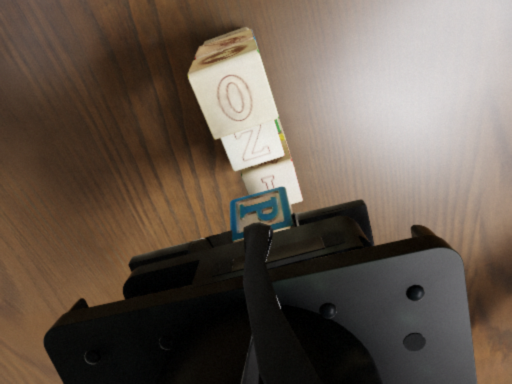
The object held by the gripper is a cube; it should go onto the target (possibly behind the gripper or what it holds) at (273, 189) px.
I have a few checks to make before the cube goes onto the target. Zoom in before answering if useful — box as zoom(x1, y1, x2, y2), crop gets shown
zoom(180, 120, 320, 260)
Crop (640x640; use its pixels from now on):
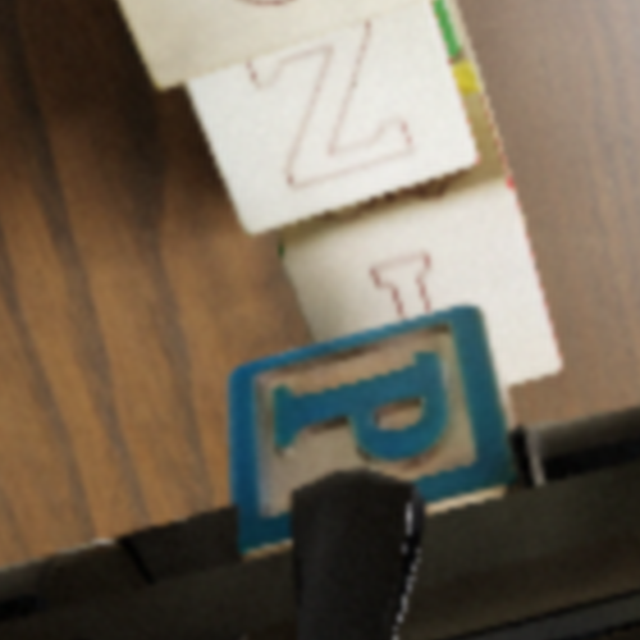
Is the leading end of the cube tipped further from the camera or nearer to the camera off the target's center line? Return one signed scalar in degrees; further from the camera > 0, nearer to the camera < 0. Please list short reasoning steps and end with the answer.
If it were straight, the cube would be seen about 35° from end-on
It's seen about 43° from end-on
Its rear end leans 43 - 35 = 8° further from the camera, so its leading end points nearer to the camera
=> -8
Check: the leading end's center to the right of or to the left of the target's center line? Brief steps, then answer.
Leading end at [386, 424], target at [425, 315]
Gap along the axis ≈ 19.7 mm
Pushed straight on, it lands at [374, 336]
Its miss has a component of 53.4 px to the left
Scale that way ≈ 7.89 px/mm
Offset = 53.4 / 7.89 = 6.8 mm
=> Left
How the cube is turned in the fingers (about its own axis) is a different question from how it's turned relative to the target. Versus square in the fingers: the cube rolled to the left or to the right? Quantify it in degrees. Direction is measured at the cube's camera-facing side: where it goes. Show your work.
Across its leading end, its midline runs from [267, 456] to [507, 392]
Square in the fingers, that would run from [266, 454] to [508, 395]
So it's rolled about 2° to the left
=> 2° left
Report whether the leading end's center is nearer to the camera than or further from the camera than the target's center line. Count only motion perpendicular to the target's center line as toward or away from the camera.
Further
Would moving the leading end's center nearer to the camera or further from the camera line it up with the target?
Nearer
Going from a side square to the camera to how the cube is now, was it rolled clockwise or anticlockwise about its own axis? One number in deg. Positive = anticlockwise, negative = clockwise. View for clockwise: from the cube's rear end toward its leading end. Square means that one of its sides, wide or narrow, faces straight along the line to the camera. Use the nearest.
10
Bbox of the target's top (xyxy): [276, 183, 565, 436]
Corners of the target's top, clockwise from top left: [276, 252], [514, 183], [565, 374], [343, 436]
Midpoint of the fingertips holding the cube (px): [407, 517]
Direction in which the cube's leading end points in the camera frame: [-0.07, -0.63, 0.77]
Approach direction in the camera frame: [-0.06, -0.52, 0.85]
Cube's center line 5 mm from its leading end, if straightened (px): [390, 449]
